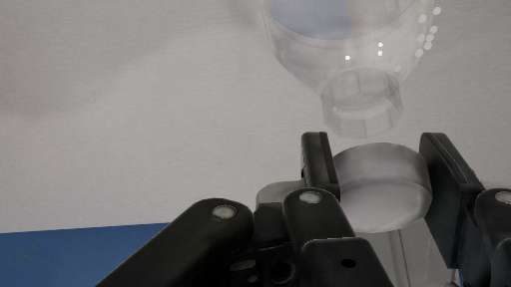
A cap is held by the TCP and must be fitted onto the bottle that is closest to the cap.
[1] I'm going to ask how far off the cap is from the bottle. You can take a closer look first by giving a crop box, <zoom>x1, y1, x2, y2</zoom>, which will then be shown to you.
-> <zoom>240, 0, 460, 220</zoom>
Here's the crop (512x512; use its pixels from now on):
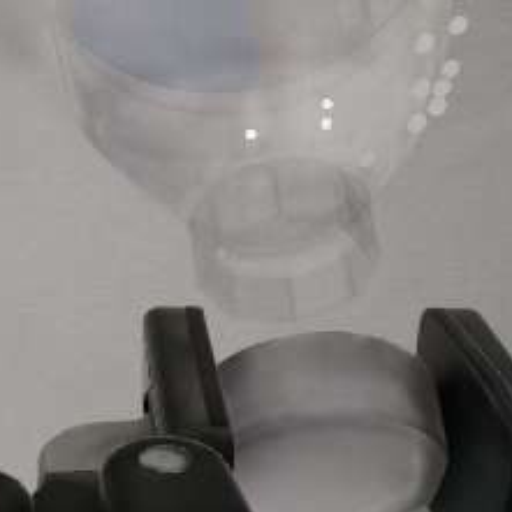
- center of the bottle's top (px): [287, 271]
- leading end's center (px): [310, 399]
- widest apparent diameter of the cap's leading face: 247 px
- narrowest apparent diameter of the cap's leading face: 134 px
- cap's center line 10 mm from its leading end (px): [319, 470]
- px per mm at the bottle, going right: 7.7
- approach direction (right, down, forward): [-0.02, -0.81, 0.59]
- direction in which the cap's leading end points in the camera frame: [0.01, -0.80, 0.60]
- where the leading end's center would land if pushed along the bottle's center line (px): [288, 259]
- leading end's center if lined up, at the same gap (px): [309, 411]
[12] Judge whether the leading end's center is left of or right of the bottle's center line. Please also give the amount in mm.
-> right, 0.3 mm
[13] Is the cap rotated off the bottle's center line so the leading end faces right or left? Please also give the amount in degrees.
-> right, 1°
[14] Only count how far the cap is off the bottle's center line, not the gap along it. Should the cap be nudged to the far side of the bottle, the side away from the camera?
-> Yes
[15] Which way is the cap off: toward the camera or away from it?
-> Toward the camera, 2.6 mm.
